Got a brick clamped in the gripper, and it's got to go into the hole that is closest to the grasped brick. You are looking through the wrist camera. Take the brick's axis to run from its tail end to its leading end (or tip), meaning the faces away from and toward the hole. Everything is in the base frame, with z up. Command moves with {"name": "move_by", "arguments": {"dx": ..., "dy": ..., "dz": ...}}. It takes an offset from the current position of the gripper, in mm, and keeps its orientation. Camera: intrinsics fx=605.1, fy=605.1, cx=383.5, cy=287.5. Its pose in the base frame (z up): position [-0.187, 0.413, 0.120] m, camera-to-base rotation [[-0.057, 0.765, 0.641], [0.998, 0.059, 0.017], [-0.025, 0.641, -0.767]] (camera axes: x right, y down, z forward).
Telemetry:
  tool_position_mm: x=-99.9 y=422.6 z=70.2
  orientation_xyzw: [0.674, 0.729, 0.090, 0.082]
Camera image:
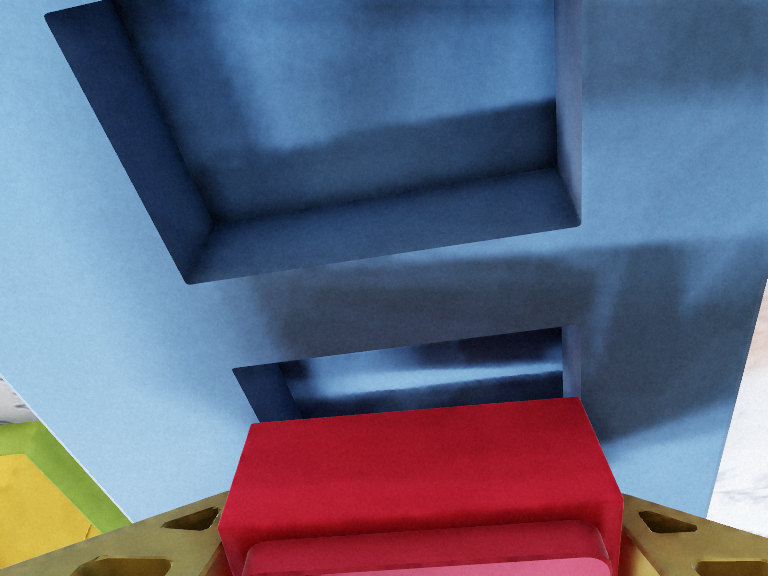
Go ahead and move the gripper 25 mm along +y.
{"name": "move_by", "arguments": {"dx": 0.0, "dy": 25.0, "dz": 0.0}}
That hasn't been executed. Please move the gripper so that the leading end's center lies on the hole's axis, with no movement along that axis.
{"name": "move_by", "arguments": {"dx": -6.6, "dy": -0.9, "dz": 0.0}}
